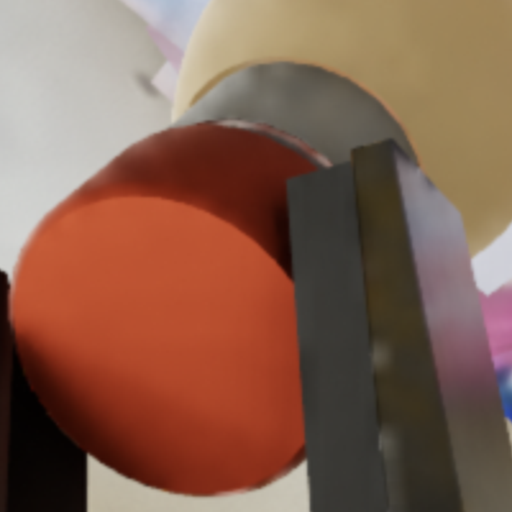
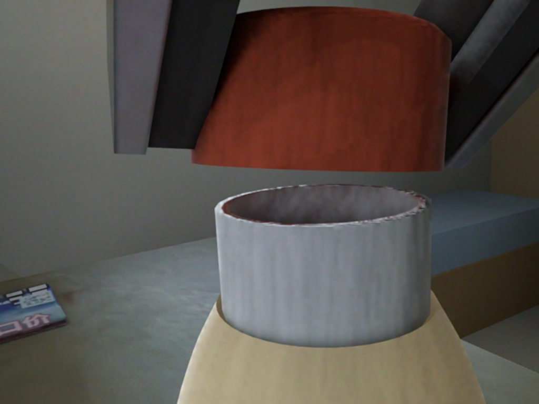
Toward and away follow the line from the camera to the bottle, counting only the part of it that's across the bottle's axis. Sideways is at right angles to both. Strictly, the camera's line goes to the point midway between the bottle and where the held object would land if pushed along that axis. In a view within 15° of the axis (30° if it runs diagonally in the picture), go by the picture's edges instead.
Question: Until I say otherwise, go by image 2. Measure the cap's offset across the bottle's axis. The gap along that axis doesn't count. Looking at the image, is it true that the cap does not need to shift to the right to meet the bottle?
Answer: No
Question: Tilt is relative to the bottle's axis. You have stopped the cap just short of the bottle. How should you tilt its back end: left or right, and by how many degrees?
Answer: Left, 4°
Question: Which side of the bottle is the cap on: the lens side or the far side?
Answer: the lens side
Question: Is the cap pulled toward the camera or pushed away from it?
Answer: pulled
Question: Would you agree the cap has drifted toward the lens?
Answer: Yes
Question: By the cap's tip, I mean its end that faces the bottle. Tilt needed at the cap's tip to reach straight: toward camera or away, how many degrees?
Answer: Away, 5°
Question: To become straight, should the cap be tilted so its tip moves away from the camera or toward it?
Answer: It should be tilted so its tip moves away from the camera.
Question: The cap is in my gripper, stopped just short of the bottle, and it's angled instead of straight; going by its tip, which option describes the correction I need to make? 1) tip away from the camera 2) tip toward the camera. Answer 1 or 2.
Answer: 1
